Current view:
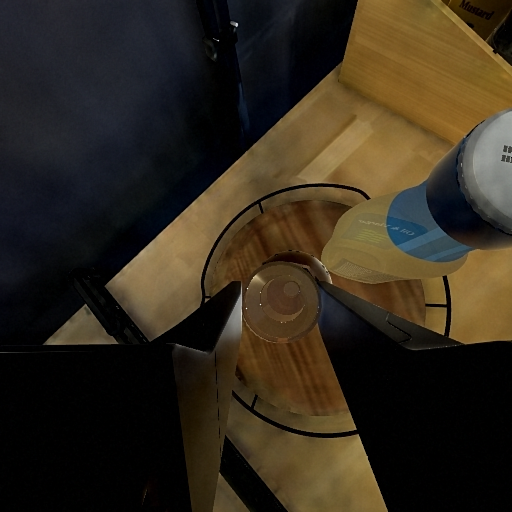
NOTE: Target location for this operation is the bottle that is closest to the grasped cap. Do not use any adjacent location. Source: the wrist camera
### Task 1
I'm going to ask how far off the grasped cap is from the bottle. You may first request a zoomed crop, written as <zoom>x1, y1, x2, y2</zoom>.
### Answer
<zoom>180, 250, 340, 410</zoom>
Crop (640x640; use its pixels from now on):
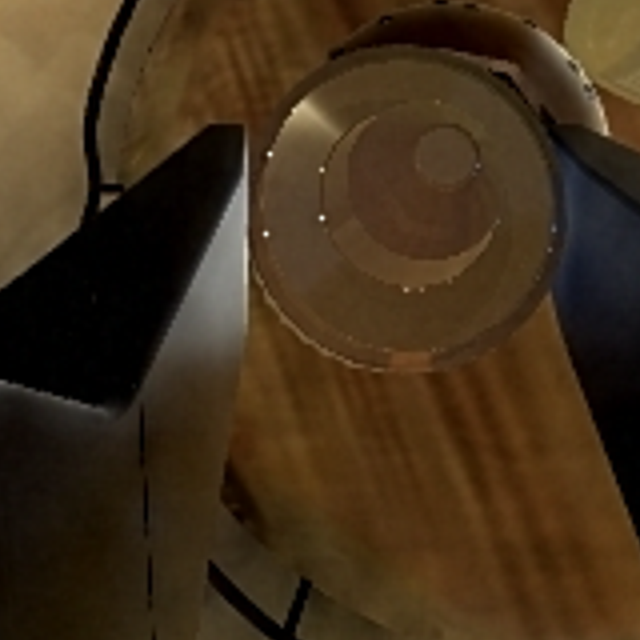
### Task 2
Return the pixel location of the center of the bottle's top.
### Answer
(458, 146)
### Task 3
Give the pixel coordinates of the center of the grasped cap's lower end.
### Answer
(388, 220)
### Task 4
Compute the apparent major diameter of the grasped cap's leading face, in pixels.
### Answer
294 px
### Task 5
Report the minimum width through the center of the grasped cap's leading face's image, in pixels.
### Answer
284 px
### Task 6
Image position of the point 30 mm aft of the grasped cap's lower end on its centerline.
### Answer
(428, 175)
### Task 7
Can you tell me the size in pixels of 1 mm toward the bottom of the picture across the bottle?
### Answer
8.1
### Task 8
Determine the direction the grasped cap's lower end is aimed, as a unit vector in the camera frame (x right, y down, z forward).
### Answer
[-0.03, 0.30, 0.95]
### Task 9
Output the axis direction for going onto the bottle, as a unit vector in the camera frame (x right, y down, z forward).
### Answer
[0.10, 0.16, 0.98]
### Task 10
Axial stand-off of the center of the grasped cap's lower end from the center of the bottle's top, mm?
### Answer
Can't tell exactly from nearly end-on: about 14 to 28 mm. A look from the side would settle it.
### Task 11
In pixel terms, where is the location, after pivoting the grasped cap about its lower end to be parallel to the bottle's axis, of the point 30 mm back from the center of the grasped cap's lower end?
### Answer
(378, 230)
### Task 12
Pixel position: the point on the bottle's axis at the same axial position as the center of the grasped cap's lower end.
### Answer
(466, 138)
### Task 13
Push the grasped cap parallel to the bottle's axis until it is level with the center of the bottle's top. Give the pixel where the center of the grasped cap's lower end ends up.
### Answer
(392, 217)
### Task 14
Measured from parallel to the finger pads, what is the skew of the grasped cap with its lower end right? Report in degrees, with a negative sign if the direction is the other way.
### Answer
0.1
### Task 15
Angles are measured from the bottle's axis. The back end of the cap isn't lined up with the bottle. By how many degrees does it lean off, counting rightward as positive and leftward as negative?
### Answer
+7.7°
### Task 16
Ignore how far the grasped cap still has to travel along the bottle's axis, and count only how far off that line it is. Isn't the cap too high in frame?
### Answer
No
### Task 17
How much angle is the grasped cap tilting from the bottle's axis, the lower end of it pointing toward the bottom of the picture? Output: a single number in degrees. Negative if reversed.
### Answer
8.0
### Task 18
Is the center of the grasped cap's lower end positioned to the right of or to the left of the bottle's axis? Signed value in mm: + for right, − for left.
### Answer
-8.4
